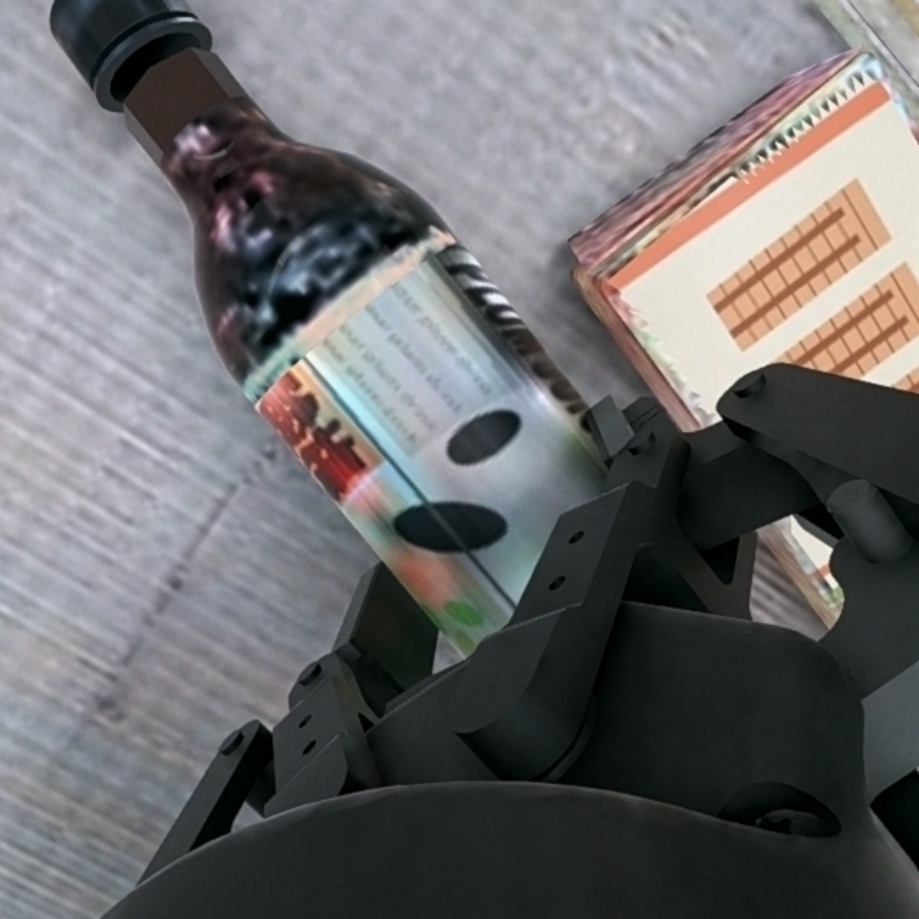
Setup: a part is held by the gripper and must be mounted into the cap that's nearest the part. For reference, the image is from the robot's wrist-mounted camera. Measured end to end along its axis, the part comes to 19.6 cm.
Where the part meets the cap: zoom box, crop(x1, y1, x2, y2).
crop(0, 0, 570, 570)
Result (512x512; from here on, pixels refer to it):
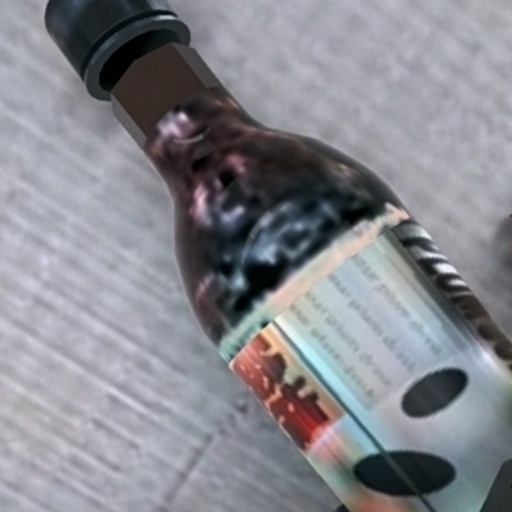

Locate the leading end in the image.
(153, 80)

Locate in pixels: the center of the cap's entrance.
(140, 62)

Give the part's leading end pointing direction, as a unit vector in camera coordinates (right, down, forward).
[-0.62, -0.77, -0.15]

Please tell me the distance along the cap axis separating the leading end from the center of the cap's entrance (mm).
11.4

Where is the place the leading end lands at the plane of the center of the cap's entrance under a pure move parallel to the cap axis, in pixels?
(123, 38)

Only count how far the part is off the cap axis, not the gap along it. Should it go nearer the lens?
No

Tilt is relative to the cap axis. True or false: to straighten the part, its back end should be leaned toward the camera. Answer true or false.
false

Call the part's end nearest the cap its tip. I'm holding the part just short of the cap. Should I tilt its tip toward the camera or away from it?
Toward the camera.

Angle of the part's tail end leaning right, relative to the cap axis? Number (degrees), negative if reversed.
+4
